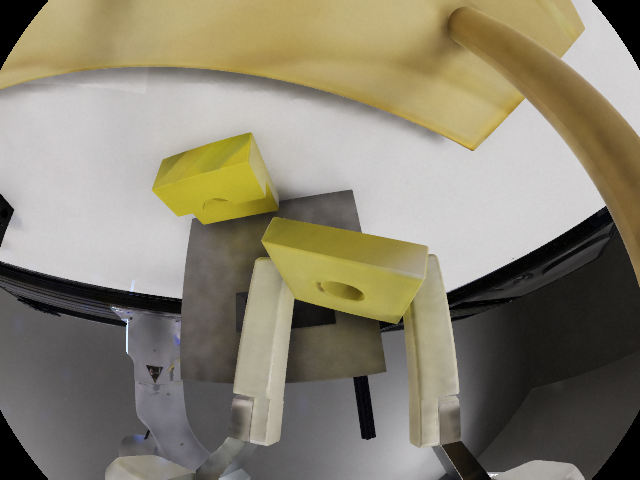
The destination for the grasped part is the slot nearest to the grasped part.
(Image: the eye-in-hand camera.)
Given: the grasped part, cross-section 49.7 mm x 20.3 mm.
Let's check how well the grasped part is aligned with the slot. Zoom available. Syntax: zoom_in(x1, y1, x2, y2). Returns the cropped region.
zoom_in(200, 100, 580, 480)
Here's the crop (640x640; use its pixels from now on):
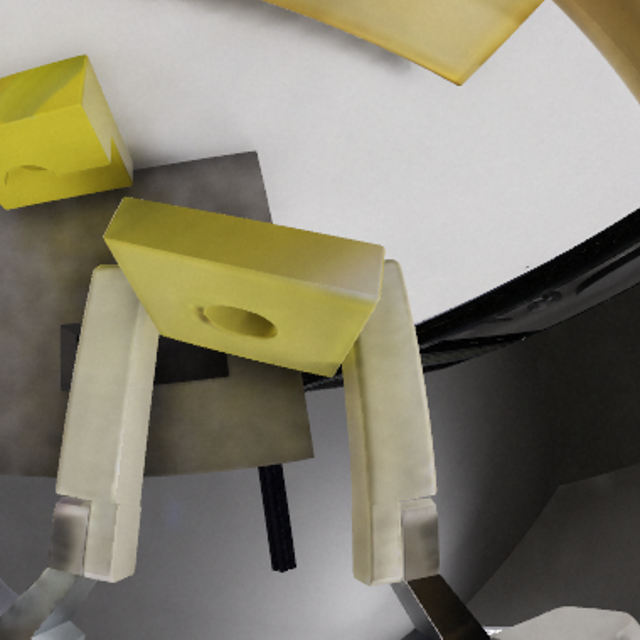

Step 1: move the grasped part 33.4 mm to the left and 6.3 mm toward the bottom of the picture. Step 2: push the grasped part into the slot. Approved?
Not yet. Swing the grasped part's back end 7° toward the bottom of the picture, pivoting on its leading end. Twist it 23° anticlockwise, as seen from its back end. Then make that move, and guide it straight in.

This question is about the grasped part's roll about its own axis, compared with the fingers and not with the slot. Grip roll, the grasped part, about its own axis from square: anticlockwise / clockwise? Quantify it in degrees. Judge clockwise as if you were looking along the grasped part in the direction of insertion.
clockwise, 16°

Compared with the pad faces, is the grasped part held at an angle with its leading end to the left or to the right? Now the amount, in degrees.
0°
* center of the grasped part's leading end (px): [253, 324]
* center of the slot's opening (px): [138, 350]
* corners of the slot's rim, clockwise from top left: [60, 324], [220, 305], [229, 376], [60, 391]
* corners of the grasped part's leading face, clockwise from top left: [182, 274], [345, 310], [332, 378], [159, 335]
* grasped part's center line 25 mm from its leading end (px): [251, 284]
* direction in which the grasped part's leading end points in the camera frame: [0.12, 0.55, 0.82]
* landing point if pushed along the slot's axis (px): [253, 326]
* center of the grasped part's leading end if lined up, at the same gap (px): [136, 348]
